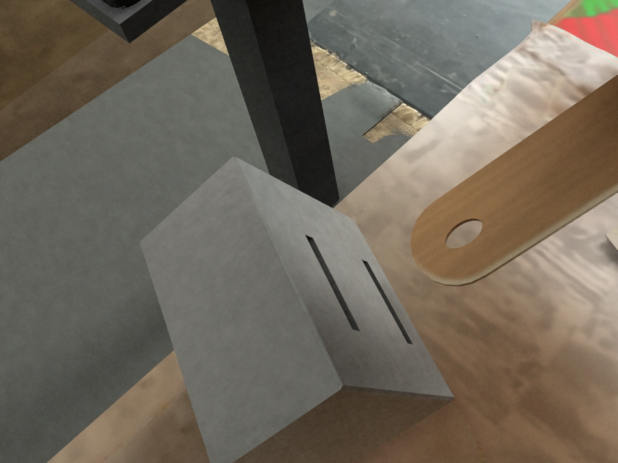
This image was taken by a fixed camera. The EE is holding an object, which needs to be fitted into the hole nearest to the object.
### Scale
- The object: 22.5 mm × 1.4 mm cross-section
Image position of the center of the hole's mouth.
[386, 300]

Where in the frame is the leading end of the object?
[417, 265]

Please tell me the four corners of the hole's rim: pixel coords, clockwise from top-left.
[361, 259], [367, 261], [413, 344], [407, 343]

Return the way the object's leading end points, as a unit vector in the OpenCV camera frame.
[-0.79, 0.57, 0.23]

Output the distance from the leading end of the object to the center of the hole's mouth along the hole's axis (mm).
10.7 mm

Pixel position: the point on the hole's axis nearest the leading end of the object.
[422, 274]

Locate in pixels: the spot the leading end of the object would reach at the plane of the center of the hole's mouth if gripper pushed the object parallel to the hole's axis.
[382, 291]

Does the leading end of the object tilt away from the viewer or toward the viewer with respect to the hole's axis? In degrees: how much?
toward, 6°

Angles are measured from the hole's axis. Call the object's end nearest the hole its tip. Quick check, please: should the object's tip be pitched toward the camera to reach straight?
No

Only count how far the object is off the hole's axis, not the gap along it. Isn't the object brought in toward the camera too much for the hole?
No

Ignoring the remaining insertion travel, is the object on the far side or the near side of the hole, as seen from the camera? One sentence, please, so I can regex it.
It is on the far side.

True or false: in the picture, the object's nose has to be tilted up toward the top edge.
False

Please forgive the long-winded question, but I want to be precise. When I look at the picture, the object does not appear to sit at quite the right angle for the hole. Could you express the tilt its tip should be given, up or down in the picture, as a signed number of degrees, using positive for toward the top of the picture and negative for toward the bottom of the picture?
-2°
